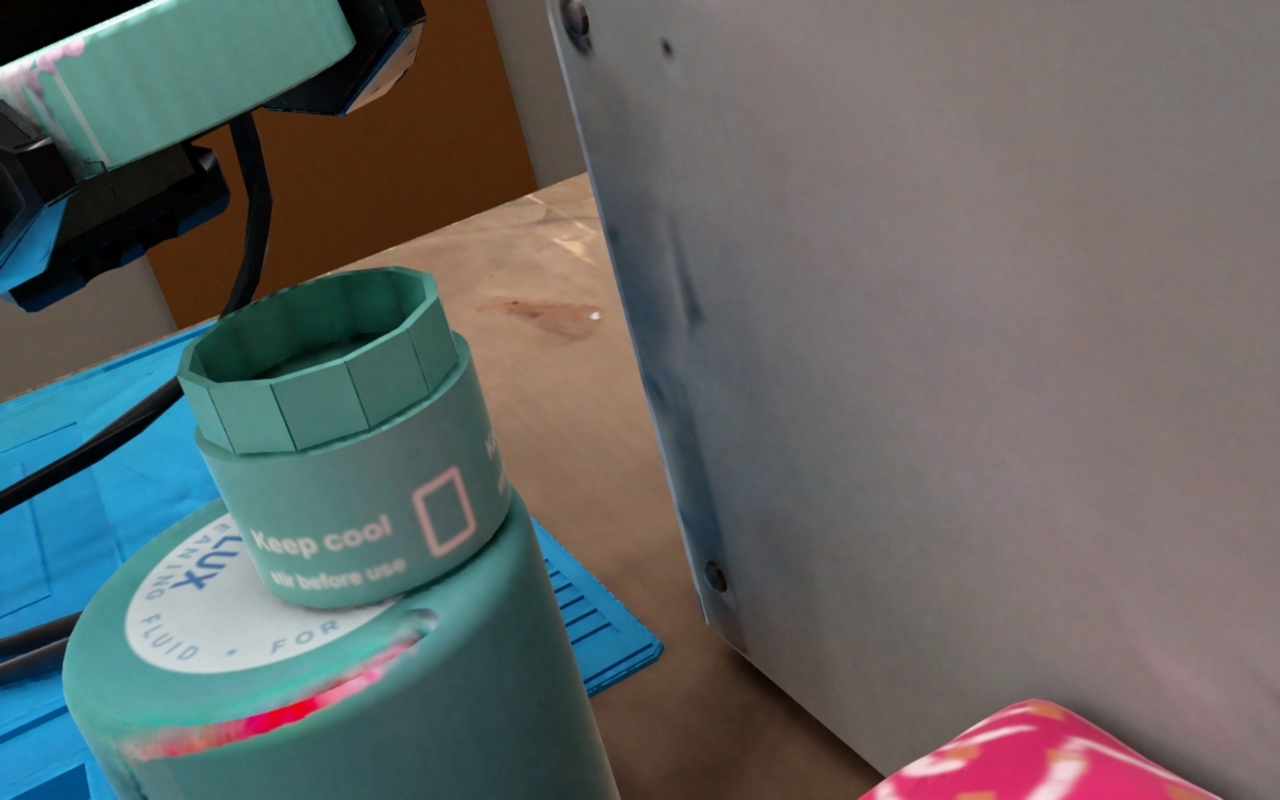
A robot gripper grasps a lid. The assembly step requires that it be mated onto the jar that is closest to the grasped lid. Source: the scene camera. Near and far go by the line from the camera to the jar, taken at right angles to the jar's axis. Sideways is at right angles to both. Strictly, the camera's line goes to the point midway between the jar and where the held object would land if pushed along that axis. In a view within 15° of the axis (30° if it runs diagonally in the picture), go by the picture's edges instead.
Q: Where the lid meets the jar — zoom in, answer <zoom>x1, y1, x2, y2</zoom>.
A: <zoom>0, 0, 780, 780</zoom>
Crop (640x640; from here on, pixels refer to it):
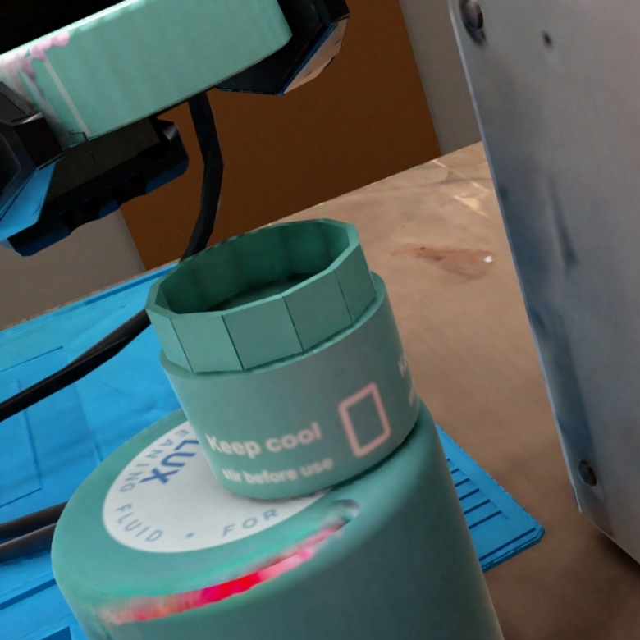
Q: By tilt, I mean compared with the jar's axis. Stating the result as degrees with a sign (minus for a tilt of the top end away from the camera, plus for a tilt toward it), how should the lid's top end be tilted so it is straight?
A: +5°
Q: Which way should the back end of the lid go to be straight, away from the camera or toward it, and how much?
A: Toward the camera, 5 degrees.
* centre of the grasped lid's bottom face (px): (163, 93)
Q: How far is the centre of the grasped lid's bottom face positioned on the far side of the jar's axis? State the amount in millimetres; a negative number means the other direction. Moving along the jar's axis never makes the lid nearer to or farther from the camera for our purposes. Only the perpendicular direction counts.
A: -1
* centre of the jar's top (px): (253, 264)
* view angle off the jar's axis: 71 degrees
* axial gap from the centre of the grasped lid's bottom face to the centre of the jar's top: 27 mm
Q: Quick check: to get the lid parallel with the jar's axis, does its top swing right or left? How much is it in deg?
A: 7 degrees right
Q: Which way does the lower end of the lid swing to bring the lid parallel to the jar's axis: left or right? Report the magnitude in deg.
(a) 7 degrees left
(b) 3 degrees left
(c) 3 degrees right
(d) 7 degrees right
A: a
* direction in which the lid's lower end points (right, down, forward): [0.36, 0.84, 0.40]
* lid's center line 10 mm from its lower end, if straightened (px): (134, 19)
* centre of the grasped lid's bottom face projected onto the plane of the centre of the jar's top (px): (233, 273)
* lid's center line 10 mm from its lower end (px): (125, 22)
